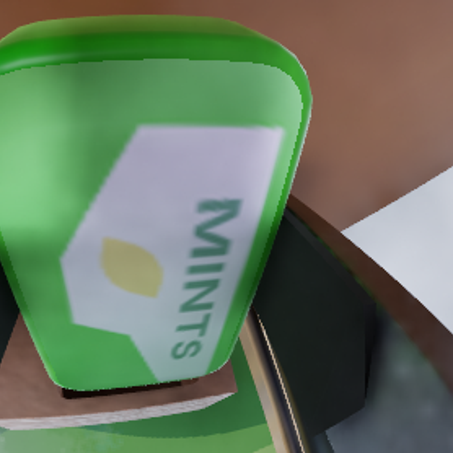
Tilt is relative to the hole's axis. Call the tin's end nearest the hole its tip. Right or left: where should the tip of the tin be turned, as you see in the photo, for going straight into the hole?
left
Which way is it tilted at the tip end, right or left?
right
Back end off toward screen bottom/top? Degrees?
Toward screen top, 13°
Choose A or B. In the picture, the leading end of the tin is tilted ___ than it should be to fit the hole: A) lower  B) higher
A
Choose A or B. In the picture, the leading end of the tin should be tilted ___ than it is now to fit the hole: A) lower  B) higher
B
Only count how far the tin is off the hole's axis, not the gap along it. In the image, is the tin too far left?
No
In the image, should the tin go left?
Yes
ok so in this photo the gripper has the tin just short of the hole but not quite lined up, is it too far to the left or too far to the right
too far to the right
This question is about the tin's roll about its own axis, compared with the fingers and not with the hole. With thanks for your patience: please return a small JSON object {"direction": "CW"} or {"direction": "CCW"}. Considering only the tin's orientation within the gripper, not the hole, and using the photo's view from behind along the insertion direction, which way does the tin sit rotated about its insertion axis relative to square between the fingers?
{"direction": "CCW"}
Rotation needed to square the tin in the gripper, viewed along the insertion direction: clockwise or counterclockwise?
Clockwise
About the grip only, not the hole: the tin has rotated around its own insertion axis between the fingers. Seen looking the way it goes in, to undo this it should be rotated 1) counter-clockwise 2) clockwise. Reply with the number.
2
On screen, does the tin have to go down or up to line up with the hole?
Up
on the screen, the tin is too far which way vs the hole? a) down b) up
a
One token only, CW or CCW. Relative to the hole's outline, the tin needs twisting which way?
CCW
